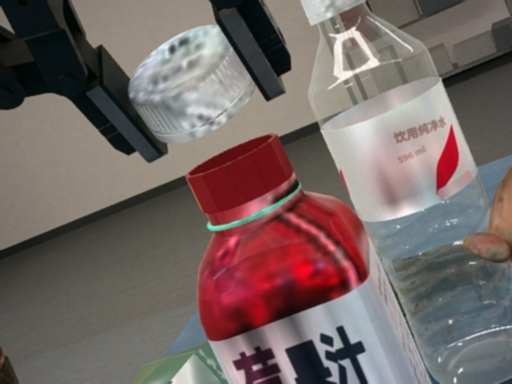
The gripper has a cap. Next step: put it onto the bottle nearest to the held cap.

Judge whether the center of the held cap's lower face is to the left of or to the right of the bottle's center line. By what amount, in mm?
0 mm
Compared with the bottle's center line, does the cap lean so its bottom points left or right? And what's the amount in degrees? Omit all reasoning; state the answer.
right, 8°
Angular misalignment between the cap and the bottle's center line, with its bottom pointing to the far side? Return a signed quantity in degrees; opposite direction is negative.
+25
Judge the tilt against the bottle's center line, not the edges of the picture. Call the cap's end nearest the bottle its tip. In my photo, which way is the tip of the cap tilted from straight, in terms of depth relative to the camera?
Away from the camera
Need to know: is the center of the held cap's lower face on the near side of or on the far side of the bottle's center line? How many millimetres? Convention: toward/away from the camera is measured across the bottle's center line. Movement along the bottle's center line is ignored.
Can't tell exactly from this view: probably between 4 mm to the near side and 7 mm to the far side. I'd look again from closer, or from another side.
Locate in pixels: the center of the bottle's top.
[230, 155]
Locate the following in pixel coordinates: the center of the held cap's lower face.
[203, 100]
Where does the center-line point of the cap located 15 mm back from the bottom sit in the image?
[180, 66]
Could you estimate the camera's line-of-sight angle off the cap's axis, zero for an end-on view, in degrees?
62°
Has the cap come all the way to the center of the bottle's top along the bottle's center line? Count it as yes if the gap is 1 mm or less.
no
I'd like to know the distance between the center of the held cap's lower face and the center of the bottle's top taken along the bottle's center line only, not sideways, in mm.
20 mm
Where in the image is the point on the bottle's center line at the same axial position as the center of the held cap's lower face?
[204, 100]
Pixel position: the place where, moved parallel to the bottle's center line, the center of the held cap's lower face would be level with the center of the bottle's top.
[229, 155]
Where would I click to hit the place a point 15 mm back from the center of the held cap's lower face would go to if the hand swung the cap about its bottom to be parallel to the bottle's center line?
[184, 59]
